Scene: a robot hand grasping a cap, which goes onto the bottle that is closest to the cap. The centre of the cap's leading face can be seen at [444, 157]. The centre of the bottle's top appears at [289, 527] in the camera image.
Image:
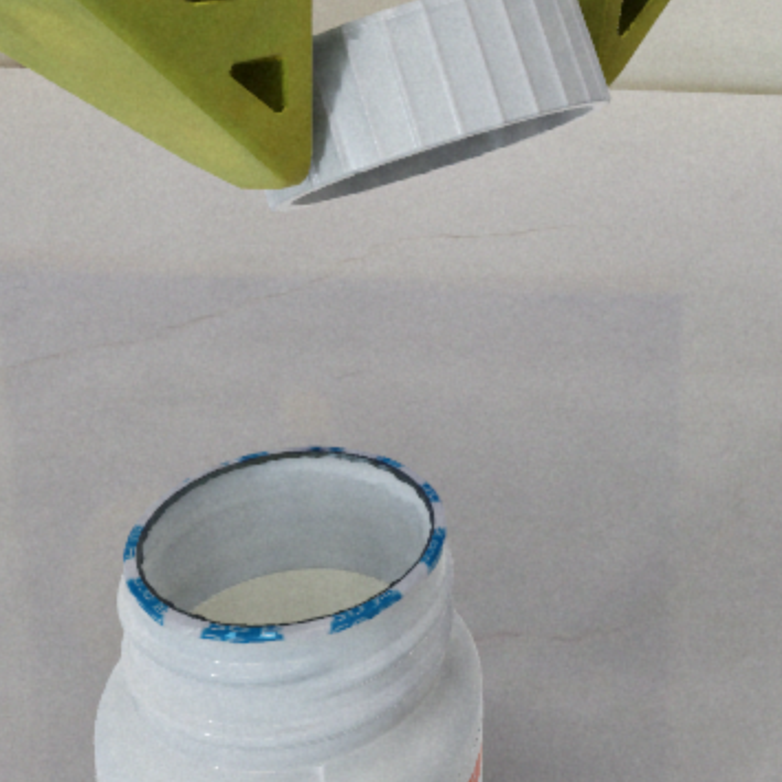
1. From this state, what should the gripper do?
Swing the cap's back end 16° right and 23° toward the camera, pivoting on its leading end. Shift the cap 18.6 mm left and 13.6 mm toward the camera. Then slide it straight on.
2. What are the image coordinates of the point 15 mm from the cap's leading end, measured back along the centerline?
[407, 38]
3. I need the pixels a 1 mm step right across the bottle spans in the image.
9.1
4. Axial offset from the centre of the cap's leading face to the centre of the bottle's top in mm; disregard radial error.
38.8 mm
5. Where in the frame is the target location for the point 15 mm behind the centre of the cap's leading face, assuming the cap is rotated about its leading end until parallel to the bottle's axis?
[444, 33]
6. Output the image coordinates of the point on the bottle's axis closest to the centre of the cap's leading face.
[276, 201]
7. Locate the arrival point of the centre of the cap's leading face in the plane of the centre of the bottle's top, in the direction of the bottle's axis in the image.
[446, 450]
